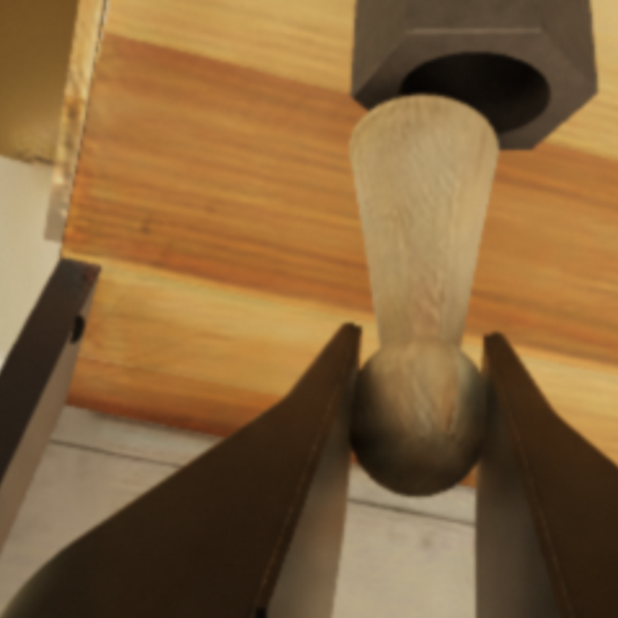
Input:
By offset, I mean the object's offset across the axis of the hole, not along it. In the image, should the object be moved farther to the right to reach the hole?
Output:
Yes
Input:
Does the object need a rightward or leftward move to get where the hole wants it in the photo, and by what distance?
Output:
Rightward, 8 mm
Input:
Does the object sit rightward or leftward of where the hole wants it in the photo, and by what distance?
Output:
Leftward, 8 mm
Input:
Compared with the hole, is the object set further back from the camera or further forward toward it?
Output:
Further back
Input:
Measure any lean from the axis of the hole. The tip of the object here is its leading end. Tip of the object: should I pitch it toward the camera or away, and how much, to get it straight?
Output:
Toward, 14°
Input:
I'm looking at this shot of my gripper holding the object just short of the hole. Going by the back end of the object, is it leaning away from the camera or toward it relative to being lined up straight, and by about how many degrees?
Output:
Toward the camera, 14°
